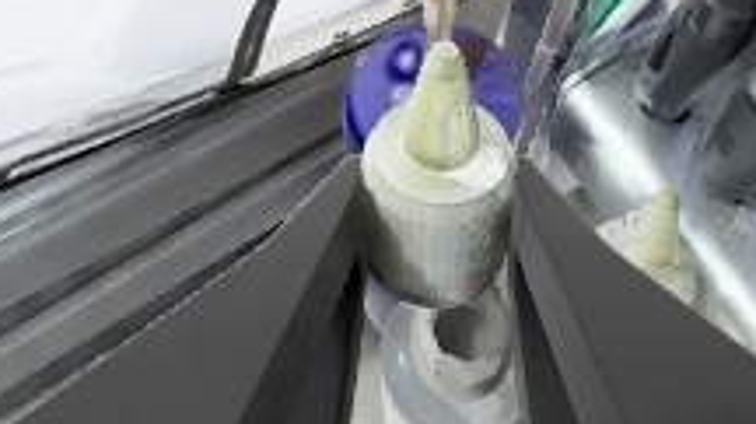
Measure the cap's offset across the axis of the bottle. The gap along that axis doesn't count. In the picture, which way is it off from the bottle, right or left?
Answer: left

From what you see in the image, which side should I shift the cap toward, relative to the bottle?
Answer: The right

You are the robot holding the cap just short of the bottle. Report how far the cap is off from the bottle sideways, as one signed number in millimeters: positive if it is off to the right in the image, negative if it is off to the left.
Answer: -7 mm

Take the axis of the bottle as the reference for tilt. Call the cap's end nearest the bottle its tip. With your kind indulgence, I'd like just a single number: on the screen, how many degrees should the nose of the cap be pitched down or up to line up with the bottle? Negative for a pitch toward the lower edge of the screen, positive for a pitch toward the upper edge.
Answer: +18.5°

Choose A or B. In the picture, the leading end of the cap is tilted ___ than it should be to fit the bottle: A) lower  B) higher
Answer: A

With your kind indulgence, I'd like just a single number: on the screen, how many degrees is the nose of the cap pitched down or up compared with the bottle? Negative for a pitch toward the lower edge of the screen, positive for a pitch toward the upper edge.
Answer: -18.5°

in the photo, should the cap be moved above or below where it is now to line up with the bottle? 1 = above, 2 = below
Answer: 2

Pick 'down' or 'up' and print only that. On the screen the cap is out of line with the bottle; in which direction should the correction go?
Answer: down
